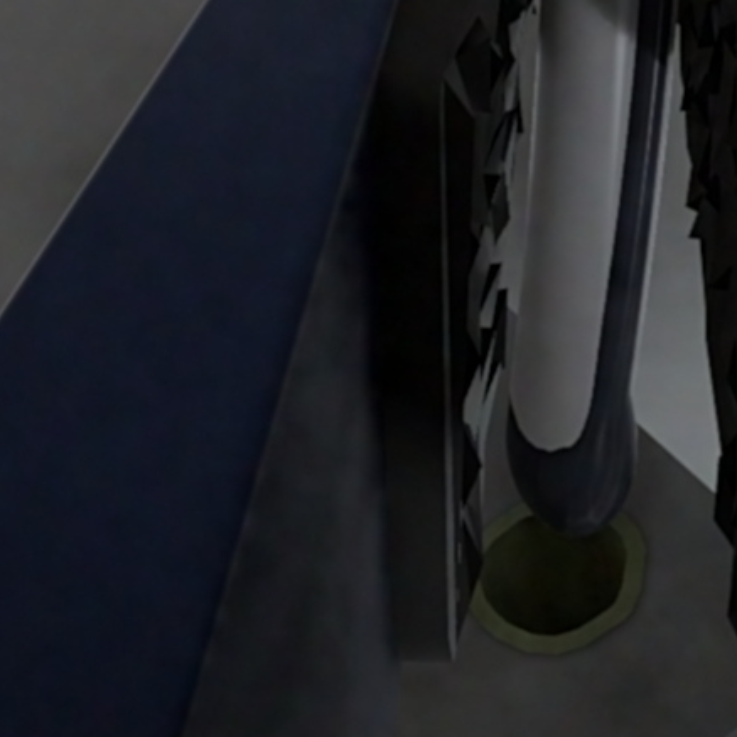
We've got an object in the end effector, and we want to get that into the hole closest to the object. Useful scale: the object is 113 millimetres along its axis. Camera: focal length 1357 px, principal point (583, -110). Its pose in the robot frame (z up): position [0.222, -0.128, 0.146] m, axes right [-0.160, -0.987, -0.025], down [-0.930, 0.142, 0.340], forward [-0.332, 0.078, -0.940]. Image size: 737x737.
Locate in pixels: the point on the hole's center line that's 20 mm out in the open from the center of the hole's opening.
(509, 369)
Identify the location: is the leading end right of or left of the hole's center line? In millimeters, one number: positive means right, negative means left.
+2
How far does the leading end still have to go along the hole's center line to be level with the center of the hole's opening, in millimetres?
7 mm
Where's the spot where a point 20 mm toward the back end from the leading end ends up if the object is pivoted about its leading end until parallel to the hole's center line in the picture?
(523, 286)
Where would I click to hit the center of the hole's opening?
(553, 569)
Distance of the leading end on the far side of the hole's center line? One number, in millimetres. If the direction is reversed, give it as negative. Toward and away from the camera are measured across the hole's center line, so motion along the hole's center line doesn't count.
0
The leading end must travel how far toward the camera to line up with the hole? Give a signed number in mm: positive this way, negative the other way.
0
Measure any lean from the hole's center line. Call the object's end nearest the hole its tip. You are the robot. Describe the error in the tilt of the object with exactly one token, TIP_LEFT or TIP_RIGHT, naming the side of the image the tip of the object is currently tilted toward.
TIP_LEFT
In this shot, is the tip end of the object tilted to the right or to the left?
It's tilted to the left.
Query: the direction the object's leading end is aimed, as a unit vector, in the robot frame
[-0.98, 0.21, -0.08]
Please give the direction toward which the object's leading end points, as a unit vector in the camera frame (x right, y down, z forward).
[-0.05, 0.91, 0.41]
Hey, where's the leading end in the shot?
(568, 496)
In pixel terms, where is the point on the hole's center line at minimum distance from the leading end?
(537, 500)
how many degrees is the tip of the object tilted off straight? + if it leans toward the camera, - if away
-7°
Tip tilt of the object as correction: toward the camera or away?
As correction, the tip should be tilted 7° toward the camera.
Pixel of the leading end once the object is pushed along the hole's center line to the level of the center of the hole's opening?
(582, 565)
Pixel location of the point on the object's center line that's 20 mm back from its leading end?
(579, 298)
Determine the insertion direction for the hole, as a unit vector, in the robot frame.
[-1.00, 0.00, 0.00]
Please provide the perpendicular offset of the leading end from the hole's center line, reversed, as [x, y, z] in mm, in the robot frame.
[0.0, 2.4, 0.0]
